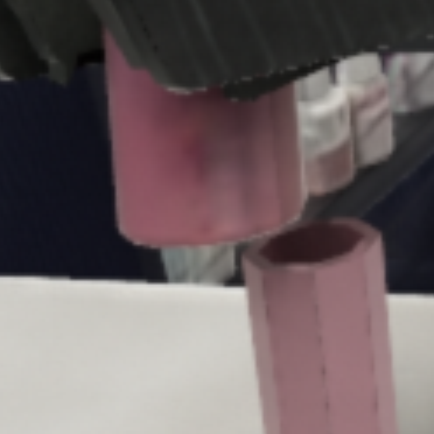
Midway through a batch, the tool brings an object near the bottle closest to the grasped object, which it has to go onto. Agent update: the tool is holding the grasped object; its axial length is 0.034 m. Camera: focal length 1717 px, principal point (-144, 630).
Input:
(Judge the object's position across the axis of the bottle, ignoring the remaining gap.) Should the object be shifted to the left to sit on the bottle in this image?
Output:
No
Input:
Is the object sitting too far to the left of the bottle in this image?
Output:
Yes
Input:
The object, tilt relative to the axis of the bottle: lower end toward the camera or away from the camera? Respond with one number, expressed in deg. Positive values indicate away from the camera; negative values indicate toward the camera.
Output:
-7
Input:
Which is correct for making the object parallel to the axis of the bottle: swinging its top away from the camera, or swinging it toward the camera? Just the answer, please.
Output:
toward
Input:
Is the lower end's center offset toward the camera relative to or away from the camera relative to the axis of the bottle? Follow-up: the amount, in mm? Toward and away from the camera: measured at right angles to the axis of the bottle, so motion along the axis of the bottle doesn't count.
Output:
toward, 5.4 mm
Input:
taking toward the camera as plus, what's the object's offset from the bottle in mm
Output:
+5.4 mm
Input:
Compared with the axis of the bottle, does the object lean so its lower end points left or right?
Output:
left
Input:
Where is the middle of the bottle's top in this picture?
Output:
(310, 244)
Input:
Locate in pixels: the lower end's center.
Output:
(212, 225)
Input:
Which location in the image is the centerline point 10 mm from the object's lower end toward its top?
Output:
(203, 110)
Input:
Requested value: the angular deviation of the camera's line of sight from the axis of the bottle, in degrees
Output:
68 degrees
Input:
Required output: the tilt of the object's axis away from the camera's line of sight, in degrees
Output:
76 degrees
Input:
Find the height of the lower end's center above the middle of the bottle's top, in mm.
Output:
5.5 mm
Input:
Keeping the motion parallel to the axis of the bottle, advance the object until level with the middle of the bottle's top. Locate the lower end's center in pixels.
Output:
(220, 282)
